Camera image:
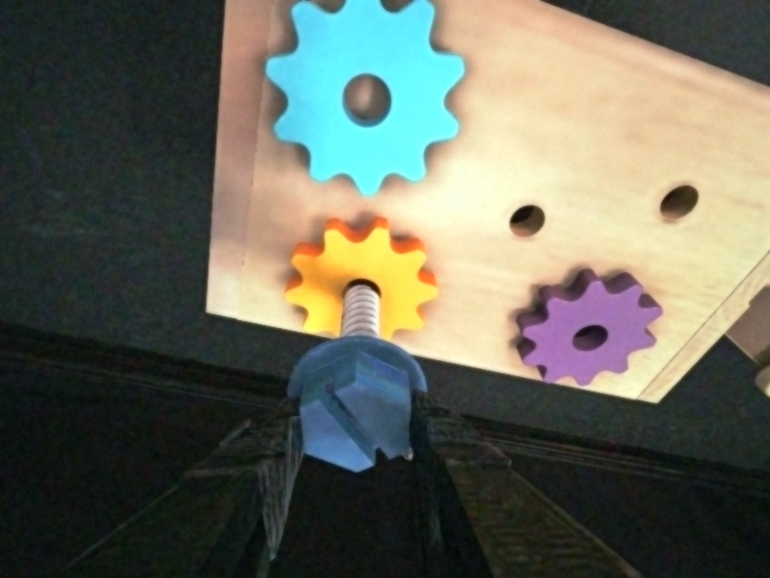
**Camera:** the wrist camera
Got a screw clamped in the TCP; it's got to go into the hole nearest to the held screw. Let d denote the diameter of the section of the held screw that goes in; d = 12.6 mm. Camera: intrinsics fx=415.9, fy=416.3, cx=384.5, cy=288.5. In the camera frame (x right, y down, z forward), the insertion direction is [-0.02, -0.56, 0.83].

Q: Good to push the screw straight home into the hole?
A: Not yet. Tilt the screw's tail end 5.3° away from the camera, pivoting on its leading end. Then slide it straight in.
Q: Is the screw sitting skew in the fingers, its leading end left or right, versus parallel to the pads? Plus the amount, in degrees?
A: 0.1° right
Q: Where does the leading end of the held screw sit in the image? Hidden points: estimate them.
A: [360, 298]
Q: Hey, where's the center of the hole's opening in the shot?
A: [361, 295]
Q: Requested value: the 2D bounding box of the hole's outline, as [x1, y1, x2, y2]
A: [342, 278, 380, 310]
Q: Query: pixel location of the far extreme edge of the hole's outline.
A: [360, 310]
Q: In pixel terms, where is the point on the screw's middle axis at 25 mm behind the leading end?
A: [357, 340]
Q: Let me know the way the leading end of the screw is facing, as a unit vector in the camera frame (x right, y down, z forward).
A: [-0.03, -0.48, 0.88]
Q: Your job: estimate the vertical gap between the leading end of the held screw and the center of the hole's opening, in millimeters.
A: 2.2
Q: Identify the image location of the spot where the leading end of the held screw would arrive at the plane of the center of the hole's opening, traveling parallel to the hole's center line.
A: [360, 294]
